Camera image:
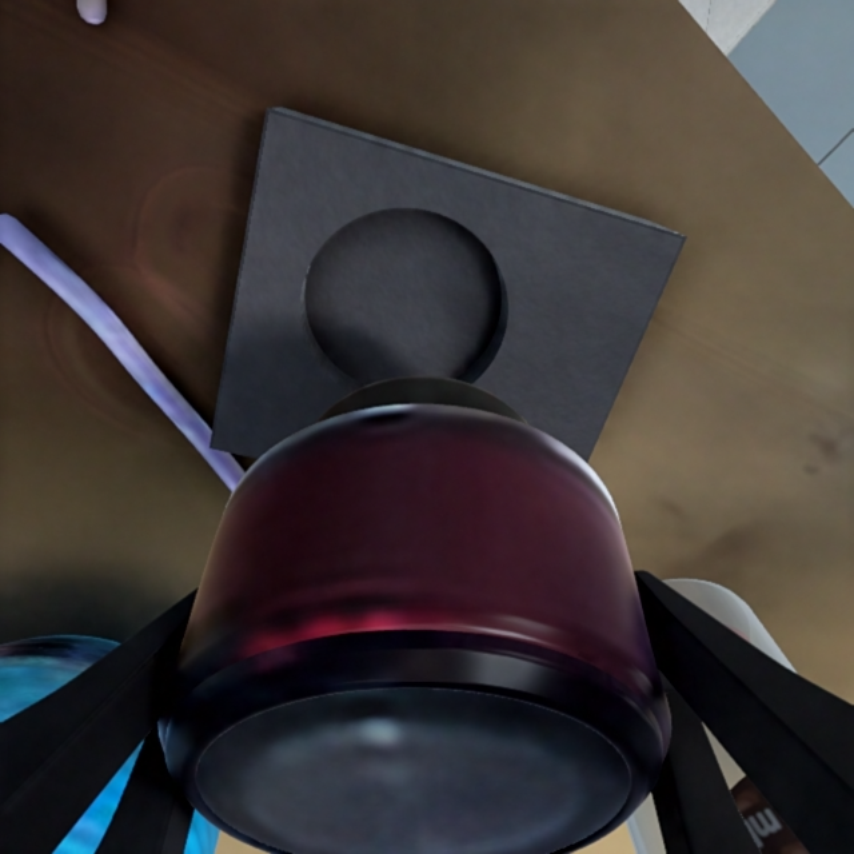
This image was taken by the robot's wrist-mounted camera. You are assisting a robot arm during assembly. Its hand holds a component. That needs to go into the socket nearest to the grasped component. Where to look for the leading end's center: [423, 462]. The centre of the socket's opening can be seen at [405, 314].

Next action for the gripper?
Tilt the component's back end 5° right and 13° to the near side, pivoting on its leading end. Shift the component 20.5 mm to the near side. Then guide it straight in.

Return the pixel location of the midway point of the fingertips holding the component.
[422, 605]

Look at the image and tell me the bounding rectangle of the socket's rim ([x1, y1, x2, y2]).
[300, 207, 507, 407]

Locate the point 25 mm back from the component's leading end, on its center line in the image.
[421, 557]

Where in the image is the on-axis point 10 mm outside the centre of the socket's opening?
[406, 326]

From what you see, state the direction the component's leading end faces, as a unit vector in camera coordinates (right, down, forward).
[0.01, -0.64, 0.77]

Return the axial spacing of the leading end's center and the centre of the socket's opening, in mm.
38.1

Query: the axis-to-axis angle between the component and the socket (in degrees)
14
